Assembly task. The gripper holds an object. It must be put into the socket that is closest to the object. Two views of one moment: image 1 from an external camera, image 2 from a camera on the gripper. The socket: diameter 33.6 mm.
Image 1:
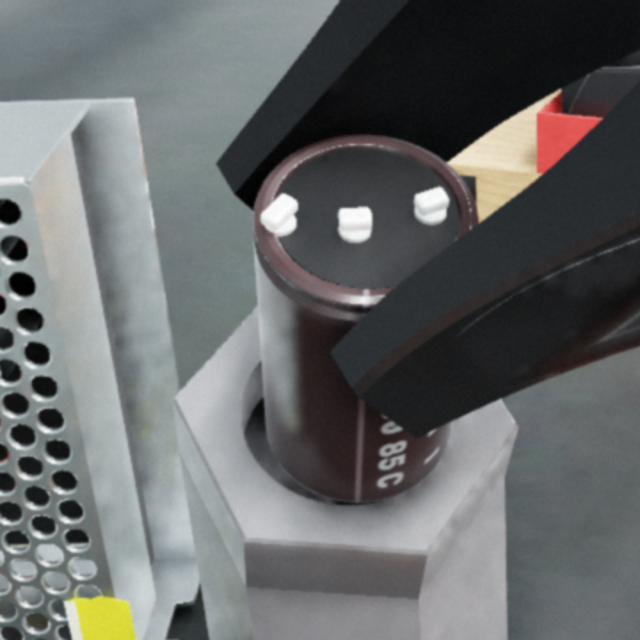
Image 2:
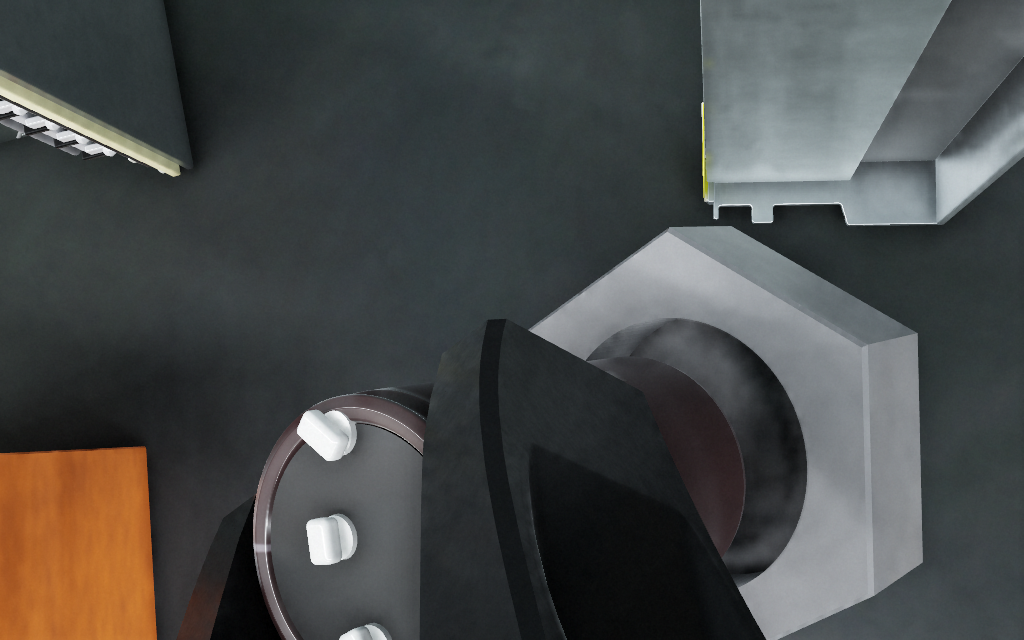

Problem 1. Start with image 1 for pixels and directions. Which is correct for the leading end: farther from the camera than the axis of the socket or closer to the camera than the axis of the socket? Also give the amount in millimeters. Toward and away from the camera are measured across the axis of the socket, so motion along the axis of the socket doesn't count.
3.7 mm closer
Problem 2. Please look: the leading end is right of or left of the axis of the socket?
right
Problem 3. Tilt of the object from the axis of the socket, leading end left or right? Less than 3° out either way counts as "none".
none
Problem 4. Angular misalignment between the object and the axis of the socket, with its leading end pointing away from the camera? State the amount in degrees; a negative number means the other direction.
-1
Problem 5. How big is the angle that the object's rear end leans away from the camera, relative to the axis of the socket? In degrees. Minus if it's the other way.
1
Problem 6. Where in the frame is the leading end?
(358, 426)
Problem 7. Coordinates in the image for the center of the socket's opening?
(347, 411)
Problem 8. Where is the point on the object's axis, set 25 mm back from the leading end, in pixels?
(362, 331)
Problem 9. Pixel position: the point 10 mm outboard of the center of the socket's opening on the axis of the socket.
(349, 377)
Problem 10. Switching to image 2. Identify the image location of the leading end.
(640, 473)
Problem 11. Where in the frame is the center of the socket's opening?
(674, 457)
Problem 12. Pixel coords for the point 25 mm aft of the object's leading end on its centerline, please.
(522, 508)
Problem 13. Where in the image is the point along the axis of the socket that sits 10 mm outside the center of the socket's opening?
(631, 471)
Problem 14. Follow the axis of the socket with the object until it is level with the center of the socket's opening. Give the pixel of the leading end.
(648, 470)
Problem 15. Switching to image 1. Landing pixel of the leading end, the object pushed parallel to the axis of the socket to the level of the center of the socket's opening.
(357, 432)
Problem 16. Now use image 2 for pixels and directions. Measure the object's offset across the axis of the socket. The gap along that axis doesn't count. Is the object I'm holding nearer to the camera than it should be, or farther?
It's farther than it should be.
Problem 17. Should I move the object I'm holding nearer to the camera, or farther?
I should move it nearer.
